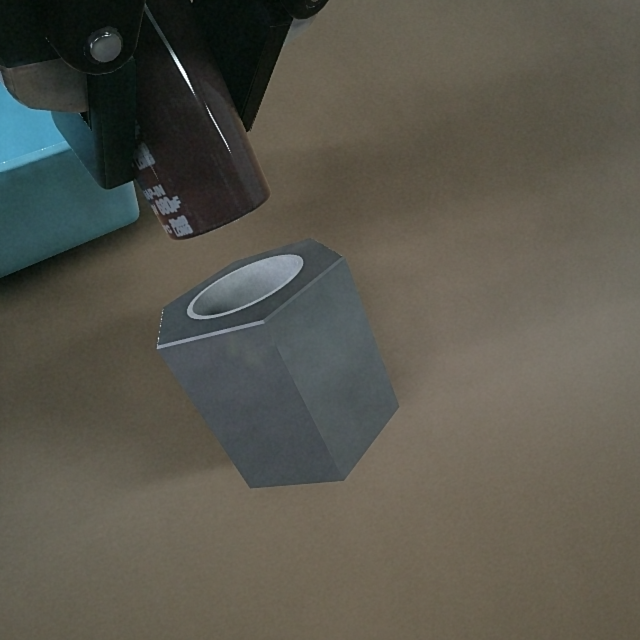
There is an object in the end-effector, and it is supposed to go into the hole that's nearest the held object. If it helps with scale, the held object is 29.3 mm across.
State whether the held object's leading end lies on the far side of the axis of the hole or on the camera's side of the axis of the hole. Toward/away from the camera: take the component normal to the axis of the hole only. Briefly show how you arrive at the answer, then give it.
Leading end at [222, 216], hole at [245, 283]
Gap along the axis ≈ 18.4 mm
Pushed straight in, it lands at [251, 277]
Its miss has a component of 3.2 px away from the camera
Scale that way ≈ 1.04 px/mm
Offset = 3.2 / 1.04 = 3.1 mm
Answer: far side
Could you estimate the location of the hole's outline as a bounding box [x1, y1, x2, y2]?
[192, 257, 297, 315]
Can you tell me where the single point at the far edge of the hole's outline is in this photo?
[238, 270]
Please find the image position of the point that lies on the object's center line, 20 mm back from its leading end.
[184, 140]
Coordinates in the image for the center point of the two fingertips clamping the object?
[152, 125]
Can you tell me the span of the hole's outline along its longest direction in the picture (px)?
115
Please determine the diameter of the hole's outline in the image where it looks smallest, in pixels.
34
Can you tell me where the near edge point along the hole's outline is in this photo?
[253, 301]
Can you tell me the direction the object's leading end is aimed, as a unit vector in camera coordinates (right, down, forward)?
[0.35, 0.82, 0.46]
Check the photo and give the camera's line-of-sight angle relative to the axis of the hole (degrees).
73
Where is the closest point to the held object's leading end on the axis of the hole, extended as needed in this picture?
[214, 222]
